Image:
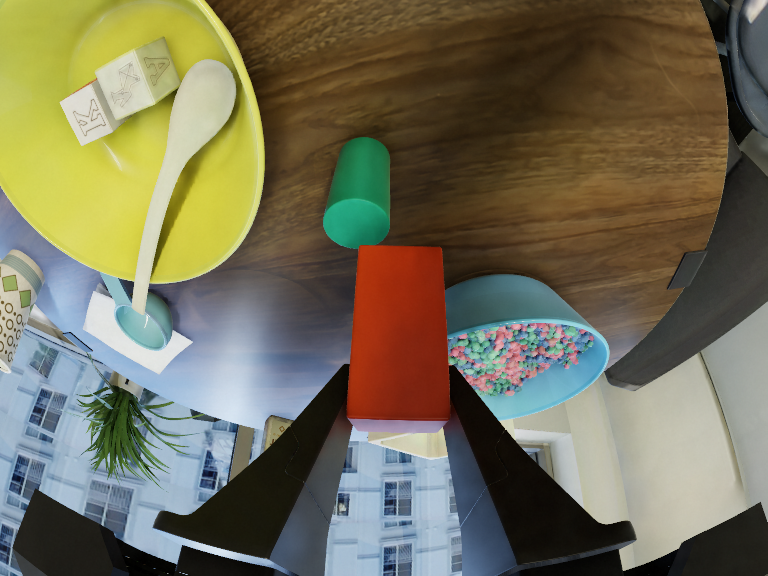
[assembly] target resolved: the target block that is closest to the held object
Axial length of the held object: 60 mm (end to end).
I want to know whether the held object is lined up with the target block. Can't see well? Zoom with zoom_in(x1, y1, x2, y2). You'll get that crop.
zoom_in(270, 150, 600, 480)
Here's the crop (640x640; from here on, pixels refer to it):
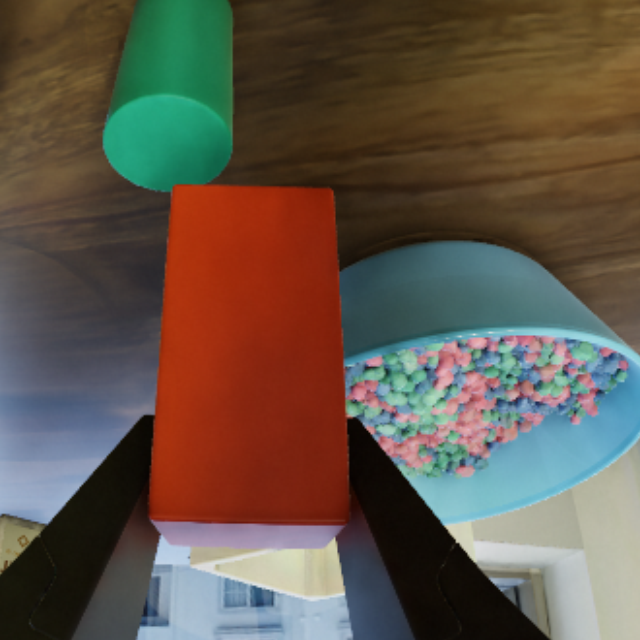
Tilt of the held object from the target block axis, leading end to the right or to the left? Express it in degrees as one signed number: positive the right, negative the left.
0
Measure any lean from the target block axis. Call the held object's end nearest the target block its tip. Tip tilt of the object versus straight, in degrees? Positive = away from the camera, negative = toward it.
-10°
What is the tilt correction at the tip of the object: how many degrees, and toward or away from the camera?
10° away from the camera
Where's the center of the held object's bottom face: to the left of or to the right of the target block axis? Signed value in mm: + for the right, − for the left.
19
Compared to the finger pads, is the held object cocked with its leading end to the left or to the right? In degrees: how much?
0 deg
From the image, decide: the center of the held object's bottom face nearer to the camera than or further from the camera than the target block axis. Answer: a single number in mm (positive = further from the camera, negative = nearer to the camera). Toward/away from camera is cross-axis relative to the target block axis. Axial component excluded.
0
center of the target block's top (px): (166, 146)
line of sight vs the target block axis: 40 deg
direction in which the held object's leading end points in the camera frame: [0.03, -0.87, 0.49]
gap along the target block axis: 22 mm
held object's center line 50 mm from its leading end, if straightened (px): (251, 465)
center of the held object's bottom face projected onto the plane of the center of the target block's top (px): (252, 153)
